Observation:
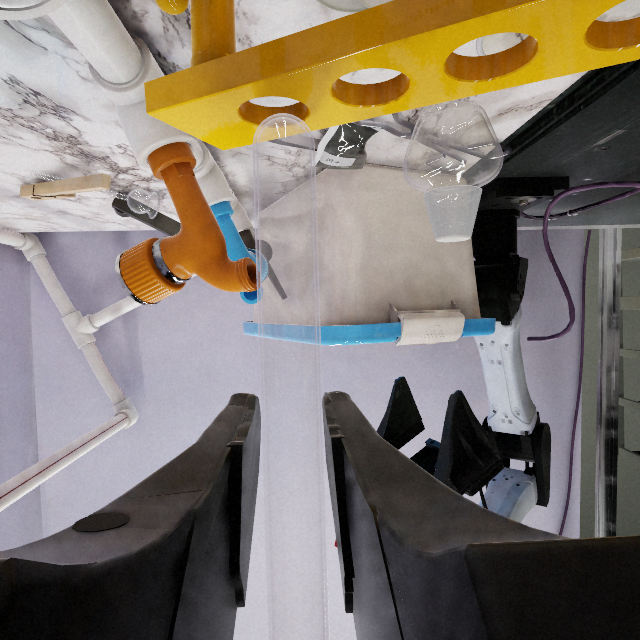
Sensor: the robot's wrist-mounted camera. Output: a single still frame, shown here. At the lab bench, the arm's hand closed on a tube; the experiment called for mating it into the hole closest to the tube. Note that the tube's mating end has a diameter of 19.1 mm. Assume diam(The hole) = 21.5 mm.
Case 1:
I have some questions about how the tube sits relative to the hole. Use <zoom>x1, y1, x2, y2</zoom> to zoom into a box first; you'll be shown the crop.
<zoom>160, 70, 410, 320</zoom>
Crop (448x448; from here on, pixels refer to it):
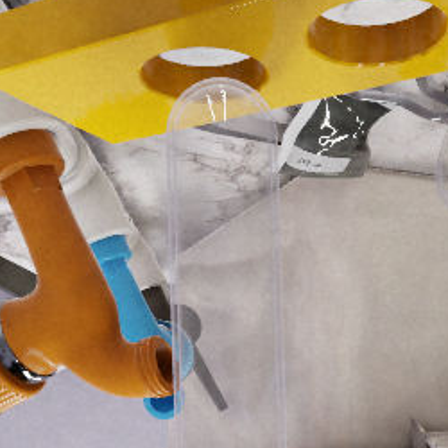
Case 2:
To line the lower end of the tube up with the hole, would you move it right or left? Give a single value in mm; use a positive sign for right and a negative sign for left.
-2.8
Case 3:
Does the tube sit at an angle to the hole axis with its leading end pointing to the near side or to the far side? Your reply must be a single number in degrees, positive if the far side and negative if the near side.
1
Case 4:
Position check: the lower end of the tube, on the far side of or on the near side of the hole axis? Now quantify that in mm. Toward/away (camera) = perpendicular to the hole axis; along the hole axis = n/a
0.0 mm
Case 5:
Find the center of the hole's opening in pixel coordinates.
x=204, y=77
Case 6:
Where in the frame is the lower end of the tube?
x=220, y=82
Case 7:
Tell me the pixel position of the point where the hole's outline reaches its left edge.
x=140, y=77
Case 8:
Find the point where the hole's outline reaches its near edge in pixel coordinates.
x=202, y=47
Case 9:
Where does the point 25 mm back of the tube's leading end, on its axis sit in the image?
x=224, y=225
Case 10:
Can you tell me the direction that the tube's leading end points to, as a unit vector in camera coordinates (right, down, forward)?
[-0.03, -1.00, -0.01]
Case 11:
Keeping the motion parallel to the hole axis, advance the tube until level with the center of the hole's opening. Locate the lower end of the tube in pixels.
x=220, y=77
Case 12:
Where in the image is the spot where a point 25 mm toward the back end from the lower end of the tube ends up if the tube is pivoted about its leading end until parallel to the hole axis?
x=224, y=225
